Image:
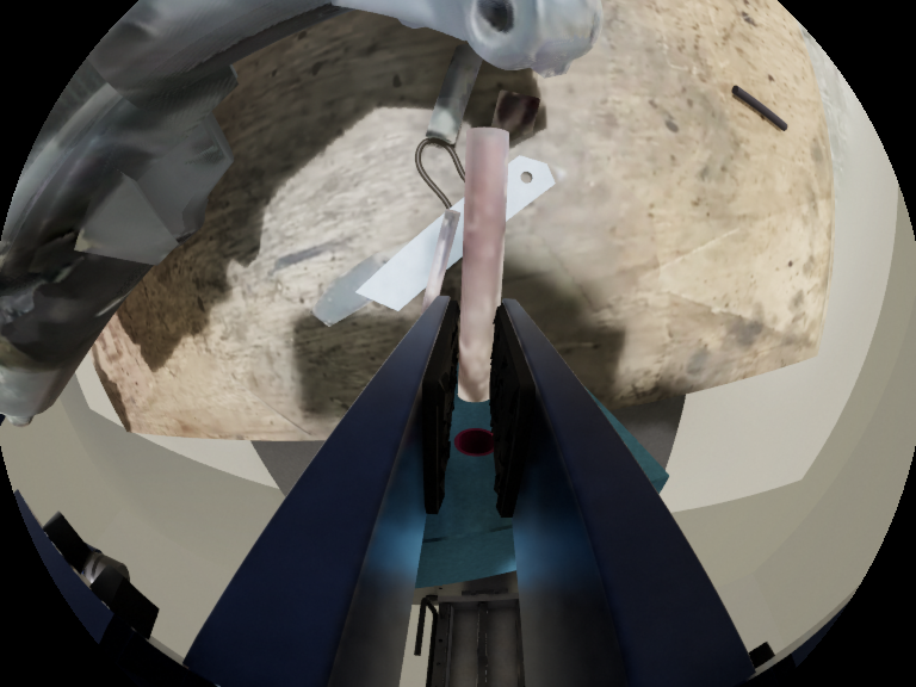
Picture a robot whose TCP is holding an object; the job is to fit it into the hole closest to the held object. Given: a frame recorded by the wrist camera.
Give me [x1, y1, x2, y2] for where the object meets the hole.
[350, 260, 610, 520]
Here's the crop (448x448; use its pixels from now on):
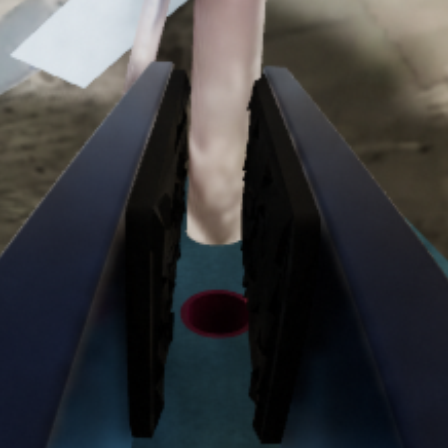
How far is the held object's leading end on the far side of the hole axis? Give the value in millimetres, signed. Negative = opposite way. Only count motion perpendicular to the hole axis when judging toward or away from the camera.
5.3
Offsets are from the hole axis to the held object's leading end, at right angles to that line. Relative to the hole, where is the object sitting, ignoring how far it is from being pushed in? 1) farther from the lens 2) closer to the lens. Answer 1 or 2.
1
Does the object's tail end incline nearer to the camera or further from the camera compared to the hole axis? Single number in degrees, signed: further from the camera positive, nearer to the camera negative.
1
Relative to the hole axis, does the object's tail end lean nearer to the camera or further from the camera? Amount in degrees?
1 deg further
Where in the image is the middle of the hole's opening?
(219, 313)
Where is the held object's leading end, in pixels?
(217, 230)
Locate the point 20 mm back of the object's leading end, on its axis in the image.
(223, 119)
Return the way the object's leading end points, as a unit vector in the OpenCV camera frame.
[-0.03, 0.92, 0.39]
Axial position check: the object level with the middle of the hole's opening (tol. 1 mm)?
no
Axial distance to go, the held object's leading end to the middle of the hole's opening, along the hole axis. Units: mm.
13.9 mm
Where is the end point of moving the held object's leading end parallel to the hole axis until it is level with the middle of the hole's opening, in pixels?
(212, 294)
